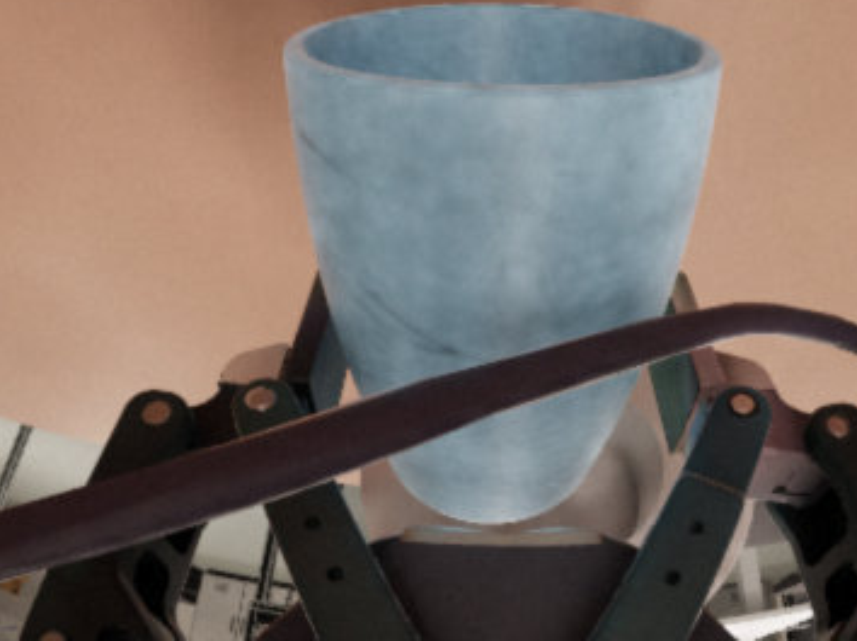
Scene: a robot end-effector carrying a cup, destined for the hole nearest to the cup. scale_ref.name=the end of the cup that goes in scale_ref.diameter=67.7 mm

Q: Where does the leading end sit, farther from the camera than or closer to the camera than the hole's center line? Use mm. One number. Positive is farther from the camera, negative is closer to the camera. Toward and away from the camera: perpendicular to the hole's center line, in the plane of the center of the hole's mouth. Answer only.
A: -19.4
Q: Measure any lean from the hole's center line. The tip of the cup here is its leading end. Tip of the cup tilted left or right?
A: Right
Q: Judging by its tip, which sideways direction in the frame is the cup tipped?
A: Right
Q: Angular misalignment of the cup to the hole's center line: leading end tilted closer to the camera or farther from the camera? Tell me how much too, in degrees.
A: closer, 17°
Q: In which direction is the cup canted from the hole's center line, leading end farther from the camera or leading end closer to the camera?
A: closer
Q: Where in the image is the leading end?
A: (490, 446)
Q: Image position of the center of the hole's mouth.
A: (564, 463)
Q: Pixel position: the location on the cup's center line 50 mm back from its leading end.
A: (496, 293)
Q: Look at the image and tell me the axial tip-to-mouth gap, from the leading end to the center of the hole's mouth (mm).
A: 48.9 mm
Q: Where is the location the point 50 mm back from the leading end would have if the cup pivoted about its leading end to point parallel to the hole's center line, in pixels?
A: (495, 345)
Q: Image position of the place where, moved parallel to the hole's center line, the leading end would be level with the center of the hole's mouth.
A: (487, 502)
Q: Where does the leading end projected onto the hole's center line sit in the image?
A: (584, 398)
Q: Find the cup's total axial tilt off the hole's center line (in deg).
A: 18°
